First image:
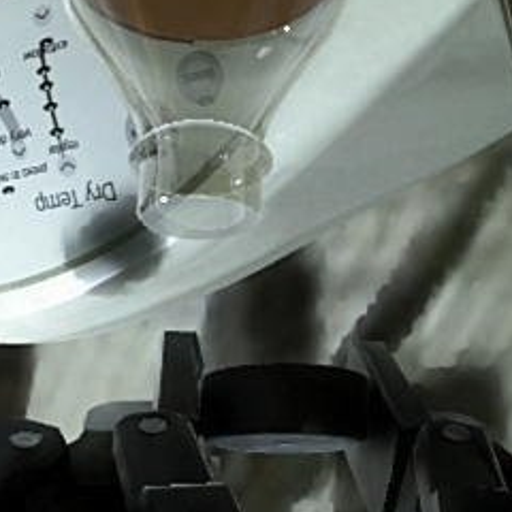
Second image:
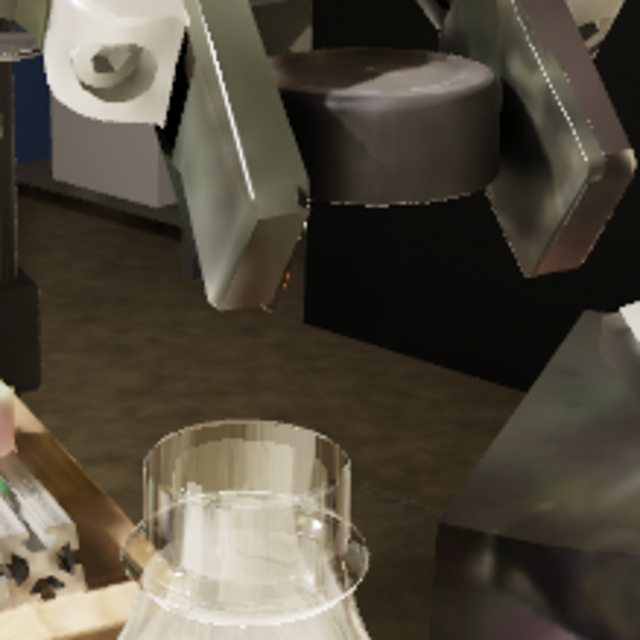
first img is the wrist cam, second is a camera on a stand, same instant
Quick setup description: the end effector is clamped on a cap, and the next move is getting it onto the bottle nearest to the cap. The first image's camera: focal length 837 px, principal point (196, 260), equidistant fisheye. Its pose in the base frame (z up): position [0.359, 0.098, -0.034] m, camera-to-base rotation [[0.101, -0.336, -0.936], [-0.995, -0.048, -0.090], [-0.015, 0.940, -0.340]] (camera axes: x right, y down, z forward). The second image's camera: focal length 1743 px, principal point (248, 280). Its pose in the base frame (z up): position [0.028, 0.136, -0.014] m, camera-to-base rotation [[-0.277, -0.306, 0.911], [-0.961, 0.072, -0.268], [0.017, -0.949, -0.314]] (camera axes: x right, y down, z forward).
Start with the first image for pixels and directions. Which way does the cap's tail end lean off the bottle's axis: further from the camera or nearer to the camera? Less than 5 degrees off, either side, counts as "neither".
neither
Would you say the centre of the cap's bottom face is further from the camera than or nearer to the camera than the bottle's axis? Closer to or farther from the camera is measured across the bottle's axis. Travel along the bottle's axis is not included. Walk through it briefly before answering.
The first image: leading end at (285, 380), bottle at (199, 219)
The second image: leading end at (368, 169), bottle at (247, 457)
Let g be the gap along the axis, d the offset away from the first image's camera, and s the offset to the right in the first image
s ≈ 16.1 mm
In the first image it looks 28.9 mm out along the axis: 0.92 g + 0.38 d - 0.02 s = 28.9
In the second image it looks 33.6 mm out along the axis: 0.91 g - 0.37 d + 0.17 s = 33.6
Solving: g = 32.8 mm, d = -2.6 mm
Answer: nearer
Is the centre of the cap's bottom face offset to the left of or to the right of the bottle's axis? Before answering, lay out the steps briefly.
Leading end at (285, 380), bottle at (199, 219)
Gap along the axis ≈ 32.7 mm
Pushed straight on, it lands at (282, 213)
Its miss has a component of 82.5 px to the right
Scale that way ≈ 5.13 px/mm
Offset = 82.5 / 5.13 = 16.1 mm
Answer: right
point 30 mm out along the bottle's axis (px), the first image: (197, 369)
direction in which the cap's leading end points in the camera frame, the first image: [0.04, -0.94, 0.34]
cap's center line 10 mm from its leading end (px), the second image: (369, 85)
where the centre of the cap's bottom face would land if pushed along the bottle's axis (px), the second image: (357, 428)
